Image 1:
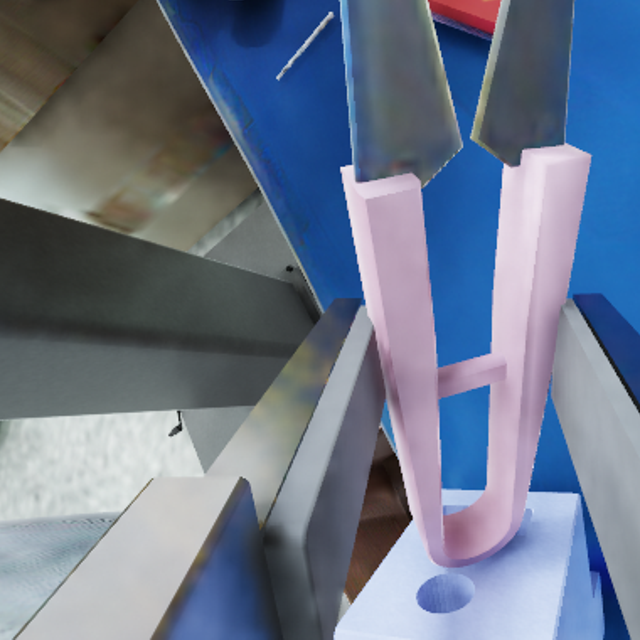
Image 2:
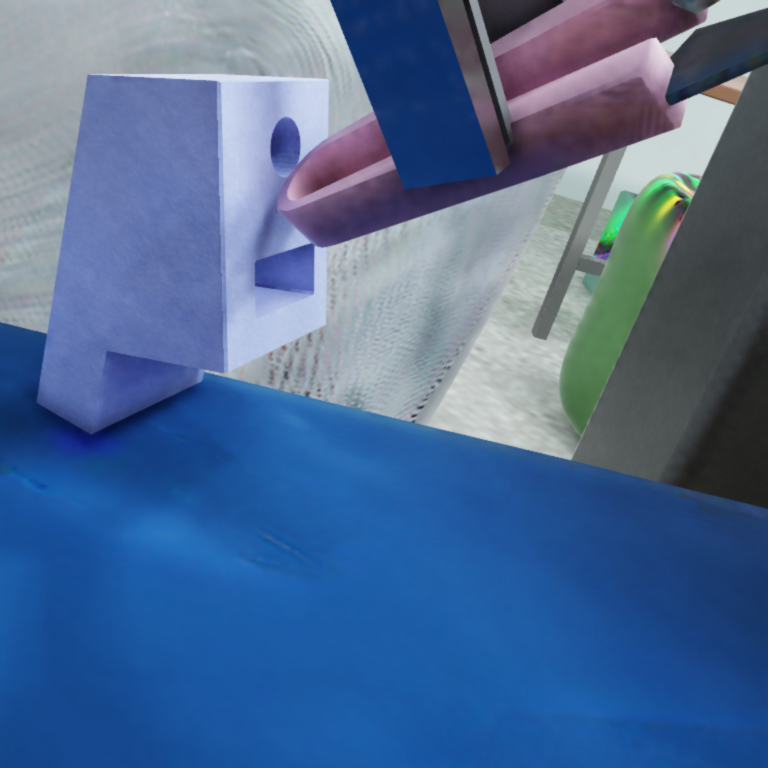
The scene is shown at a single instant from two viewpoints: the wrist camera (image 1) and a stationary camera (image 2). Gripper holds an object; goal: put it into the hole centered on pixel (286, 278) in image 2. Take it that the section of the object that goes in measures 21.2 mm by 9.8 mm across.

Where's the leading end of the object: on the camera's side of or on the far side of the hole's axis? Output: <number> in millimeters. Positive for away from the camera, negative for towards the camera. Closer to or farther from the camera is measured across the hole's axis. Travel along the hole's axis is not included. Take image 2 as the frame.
-4.7
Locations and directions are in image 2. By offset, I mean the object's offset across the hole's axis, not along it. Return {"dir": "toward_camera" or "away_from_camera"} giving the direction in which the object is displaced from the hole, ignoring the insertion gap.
{"dir": "toward_camera"}
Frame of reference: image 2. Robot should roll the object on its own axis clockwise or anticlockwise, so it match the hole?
clockwise
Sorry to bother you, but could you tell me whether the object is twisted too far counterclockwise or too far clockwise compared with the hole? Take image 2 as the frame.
Counterclockwise
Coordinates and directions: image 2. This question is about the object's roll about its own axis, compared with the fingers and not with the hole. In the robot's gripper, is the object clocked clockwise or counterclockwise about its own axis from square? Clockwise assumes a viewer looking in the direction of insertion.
Counterclockwise
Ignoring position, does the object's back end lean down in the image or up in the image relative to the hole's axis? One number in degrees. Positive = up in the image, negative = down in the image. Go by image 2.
+19.8
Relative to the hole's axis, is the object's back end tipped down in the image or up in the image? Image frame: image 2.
Up
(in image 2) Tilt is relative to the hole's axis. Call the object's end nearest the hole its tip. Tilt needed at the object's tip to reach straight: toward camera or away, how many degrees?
Toward, 20.9°
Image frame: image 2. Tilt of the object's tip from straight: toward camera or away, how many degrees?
Away, 20.9°
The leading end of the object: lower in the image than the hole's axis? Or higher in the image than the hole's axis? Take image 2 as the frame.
Higher
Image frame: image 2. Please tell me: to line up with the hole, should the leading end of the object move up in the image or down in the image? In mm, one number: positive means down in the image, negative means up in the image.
+13.9
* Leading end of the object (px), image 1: (466, 541)
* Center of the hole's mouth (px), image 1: (481, 519)
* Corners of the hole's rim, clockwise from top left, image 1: (443, 504), (534, 508), (525, 535), (427, 529)
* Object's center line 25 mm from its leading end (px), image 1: (466, 458)
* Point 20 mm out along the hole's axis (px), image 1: (468, 434)
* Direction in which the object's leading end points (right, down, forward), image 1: [0.03, 0.83, 0.56]
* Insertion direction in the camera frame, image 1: [0.15, 0.98, 0.10]
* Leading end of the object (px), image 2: (299, 205)
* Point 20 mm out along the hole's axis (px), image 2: (380, 292)
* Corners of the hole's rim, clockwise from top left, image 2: (254, 261), (314, 241), (314, 294), (255, 319)
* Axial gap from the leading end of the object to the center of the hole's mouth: 3.7 mm
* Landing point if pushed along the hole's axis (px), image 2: (281, 203)
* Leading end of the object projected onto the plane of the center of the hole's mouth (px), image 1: (469, 559)
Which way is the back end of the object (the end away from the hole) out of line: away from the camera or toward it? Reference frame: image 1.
Toward it
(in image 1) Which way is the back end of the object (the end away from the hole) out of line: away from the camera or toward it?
Toward it
